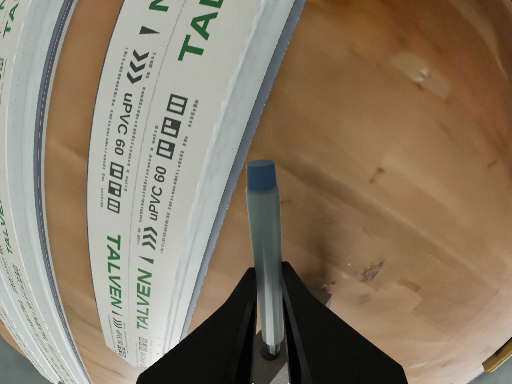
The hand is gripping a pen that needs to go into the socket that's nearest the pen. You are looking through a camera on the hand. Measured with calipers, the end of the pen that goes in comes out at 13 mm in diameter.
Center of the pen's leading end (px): (274, 354)
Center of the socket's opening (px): (270, 352)
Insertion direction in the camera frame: [0.08, 0.92, 0.39]
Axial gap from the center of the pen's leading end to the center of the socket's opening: 5 mm
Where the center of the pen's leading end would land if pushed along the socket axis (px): (274, 357)
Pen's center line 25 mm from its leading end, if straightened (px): (273, 336)
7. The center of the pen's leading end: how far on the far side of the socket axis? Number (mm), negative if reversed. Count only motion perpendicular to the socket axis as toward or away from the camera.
-5
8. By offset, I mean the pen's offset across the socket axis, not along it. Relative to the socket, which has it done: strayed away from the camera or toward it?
toward
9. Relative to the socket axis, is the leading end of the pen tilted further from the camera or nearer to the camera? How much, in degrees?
1° nearer
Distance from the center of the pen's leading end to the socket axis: 5 mm
